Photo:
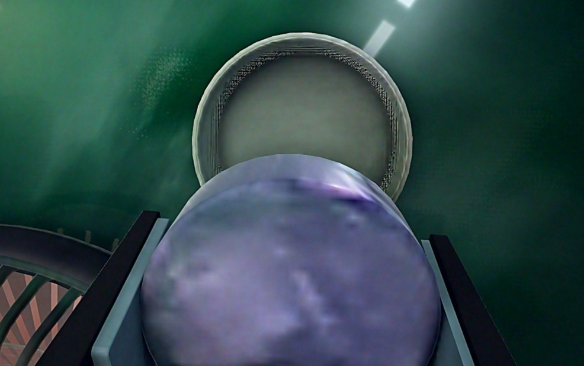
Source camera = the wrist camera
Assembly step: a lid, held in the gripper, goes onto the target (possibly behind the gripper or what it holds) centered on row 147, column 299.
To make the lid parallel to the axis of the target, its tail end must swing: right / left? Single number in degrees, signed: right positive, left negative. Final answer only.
-4

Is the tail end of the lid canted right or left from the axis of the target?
right

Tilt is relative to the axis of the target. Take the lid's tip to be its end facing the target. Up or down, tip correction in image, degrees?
Down 10°

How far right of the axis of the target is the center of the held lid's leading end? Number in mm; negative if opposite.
-1

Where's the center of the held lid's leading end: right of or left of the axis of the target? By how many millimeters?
1 mm left

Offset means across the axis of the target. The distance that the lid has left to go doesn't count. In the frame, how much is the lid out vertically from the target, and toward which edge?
31 mm, toward the bottom edge

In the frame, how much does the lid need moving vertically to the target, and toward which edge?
31 mm, toward the top edge
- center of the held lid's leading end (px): [290, 274]
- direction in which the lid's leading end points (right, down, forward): [0.04, -0.31, 0.95]

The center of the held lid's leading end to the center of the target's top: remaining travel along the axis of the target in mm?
Can't tell exactly when looking along the axis: about 7 to 19 mm. A side view would settle it.
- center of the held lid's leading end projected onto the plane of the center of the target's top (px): [293, 260]
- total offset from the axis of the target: 31 mm
